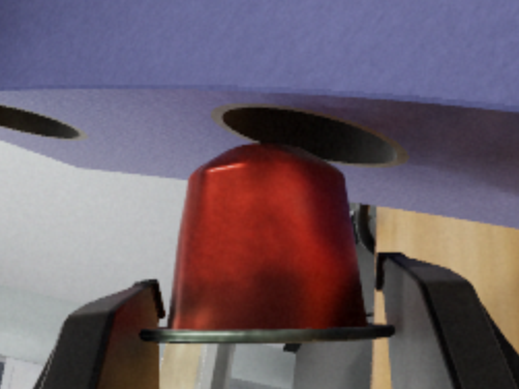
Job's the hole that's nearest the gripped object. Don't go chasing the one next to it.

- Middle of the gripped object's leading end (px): [263, 151]
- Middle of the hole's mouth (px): [309, 137]
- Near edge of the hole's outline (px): [317, 115]
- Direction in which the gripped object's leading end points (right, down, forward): [-0.02, -1.00, 0.00]
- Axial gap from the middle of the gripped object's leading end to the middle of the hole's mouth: 4.6 mm
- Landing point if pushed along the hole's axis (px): [270, 122]

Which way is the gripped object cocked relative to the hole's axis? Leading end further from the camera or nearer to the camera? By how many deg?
Further, 1°

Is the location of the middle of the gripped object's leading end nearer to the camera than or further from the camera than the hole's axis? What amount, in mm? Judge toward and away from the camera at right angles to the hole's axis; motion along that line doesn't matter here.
Nearer, 4.0 mm

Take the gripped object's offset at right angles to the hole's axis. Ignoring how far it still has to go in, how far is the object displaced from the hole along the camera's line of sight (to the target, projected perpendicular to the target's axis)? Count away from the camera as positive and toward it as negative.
-4.0 mm

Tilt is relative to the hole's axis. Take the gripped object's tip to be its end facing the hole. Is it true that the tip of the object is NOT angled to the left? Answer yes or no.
no

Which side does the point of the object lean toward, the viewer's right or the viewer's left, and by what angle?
The viewer's left, 14°
